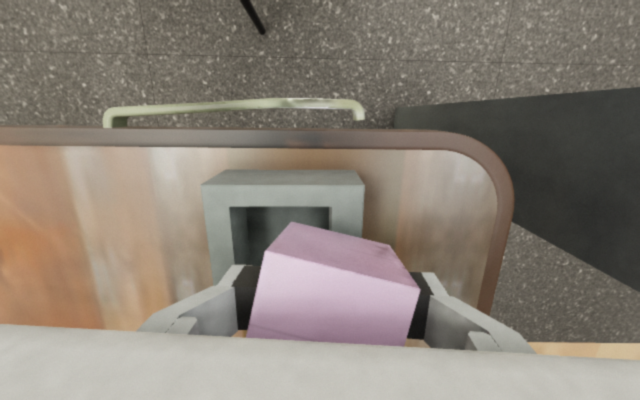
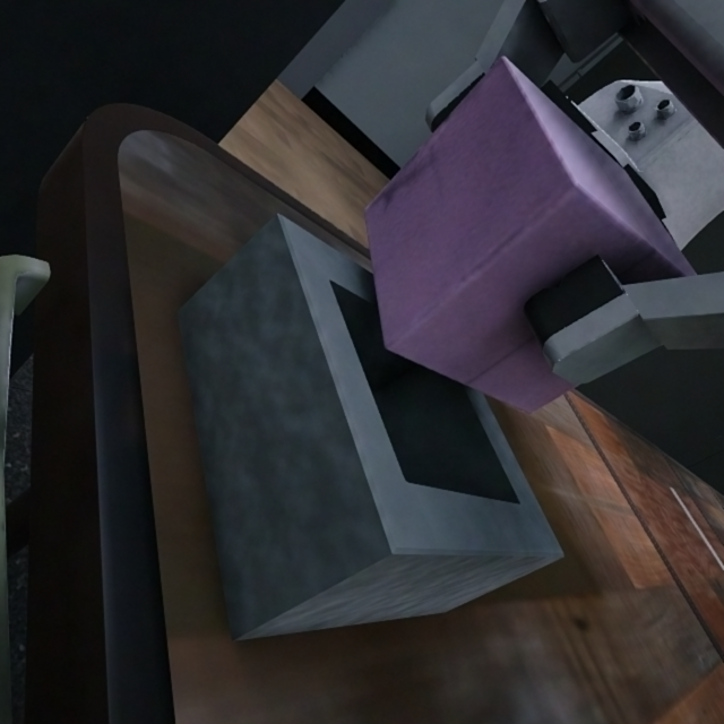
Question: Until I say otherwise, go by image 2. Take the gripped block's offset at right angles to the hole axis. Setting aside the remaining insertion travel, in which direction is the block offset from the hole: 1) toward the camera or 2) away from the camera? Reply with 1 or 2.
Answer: 2

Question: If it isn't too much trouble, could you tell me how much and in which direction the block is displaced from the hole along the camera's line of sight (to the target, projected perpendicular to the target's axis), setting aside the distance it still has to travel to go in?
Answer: 20.9 mm away from the camera

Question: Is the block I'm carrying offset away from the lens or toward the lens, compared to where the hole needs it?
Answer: It's offset away from the lens.

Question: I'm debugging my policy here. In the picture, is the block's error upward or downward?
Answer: Upward

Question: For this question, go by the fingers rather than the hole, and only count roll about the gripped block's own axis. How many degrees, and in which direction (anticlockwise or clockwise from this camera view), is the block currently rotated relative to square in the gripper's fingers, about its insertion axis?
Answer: 12°, clockwise

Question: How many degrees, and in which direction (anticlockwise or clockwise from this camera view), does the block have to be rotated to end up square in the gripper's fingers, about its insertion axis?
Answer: 12°, anticlockwise

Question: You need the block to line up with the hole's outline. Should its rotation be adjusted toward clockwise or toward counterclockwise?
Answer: It should be adjusted toward counterclockwise.

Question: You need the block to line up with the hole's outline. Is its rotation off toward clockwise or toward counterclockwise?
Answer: It's off toward clockwise.

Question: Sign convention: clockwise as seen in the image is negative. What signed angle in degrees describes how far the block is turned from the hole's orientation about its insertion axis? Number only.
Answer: -13

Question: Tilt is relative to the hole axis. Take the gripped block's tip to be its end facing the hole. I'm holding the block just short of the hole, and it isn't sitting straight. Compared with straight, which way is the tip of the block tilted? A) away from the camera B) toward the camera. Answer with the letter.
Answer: A
